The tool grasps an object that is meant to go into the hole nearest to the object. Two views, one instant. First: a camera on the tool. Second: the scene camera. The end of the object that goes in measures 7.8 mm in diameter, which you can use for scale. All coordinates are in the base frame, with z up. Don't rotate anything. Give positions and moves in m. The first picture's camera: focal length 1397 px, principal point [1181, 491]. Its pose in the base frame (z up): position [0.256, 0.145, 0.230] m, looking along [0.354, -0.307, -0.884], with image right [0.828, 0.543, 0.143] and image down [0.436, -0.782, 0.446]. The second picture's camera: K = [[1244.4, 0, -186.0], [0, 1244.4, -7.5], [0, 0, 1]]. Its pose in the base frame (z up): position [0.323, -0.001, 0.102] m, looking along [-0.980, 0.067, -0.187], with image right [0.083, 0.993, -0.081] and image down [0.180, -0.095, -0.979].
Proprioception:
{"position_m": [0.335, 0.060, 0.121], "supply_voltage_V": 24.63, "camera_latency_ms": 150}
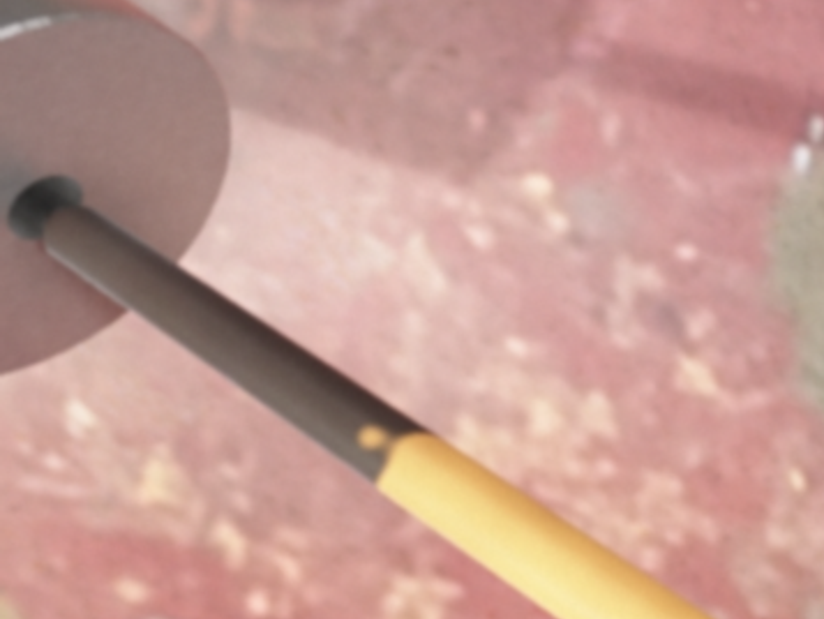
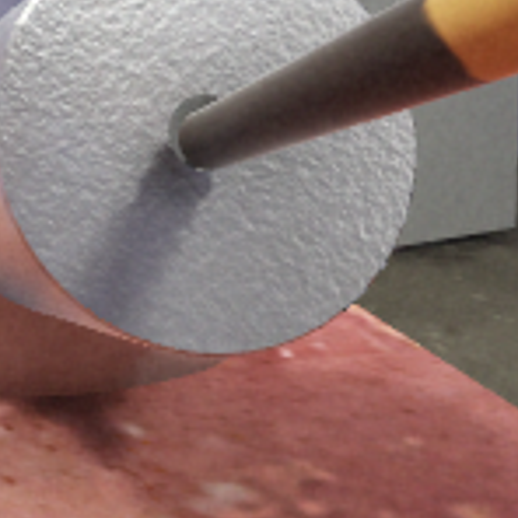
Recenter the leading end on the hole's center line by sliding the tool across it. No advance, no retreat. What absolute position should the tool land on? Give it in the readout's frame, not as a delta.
[0.335, 0.061, 0.122]
